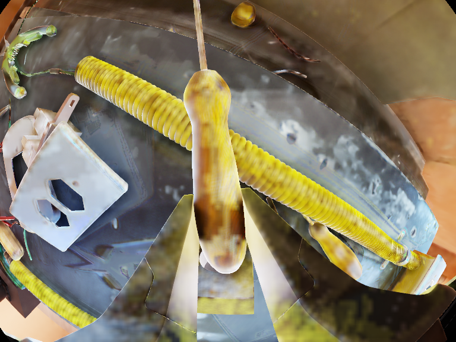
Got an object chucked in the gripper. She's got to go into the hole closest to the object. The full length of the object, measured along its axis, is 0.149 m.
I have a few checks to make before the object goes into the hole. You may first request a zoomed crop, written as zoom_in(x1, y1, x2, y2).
zoom_in(150, 90, 350, 290)
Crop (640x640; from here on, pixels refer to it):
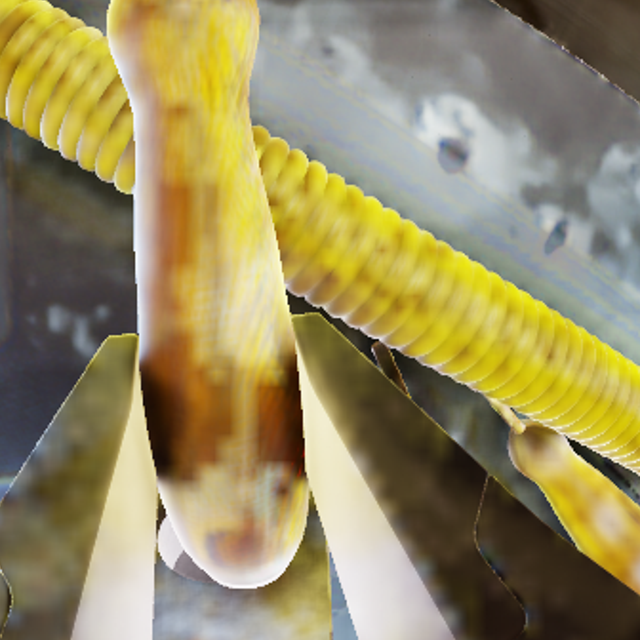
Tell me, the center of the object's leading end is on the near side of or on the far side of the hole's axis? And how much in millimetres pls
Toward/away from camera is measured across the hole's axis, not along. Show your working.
Leading end at (250, 563), hole at (223, 532)
Gap along the axis ≈ 1.8 mm
Pushed straight in, it lands at (251, 569)
Its miss has a component of 41.8 px to the near side
Scale that way ≈ 4.71 px/mm
Offset = 41.8 / 4.71 = 8.9 mm
So: near side, 8.9 mm
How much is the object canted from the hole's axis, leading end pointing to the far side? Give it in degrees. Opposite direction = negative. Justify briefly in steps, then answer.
Leading end at (250, 563)
50 mm back along its center line: (204, 275)
If it were straight, that would be at (205, 291)
The difference has a component of 18.1 px to the far side
At about 4.27 px/mm, that's 18.1 / 4.27 = 4.2 mm
Its back end leans asin(4.2 / 50) = 5° that way, so its leading end points to the near side
So: -5
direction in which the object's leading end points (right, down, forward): [0.11, 0.92, 0.37]
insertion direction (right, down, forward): [0.10, 0.89, 0.45]
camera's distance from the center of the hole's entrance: 10.7 cm
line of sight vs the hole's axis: 38 degrees
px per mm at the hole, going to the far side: 4.5
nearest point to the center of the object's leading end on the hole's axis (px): (222, 526)
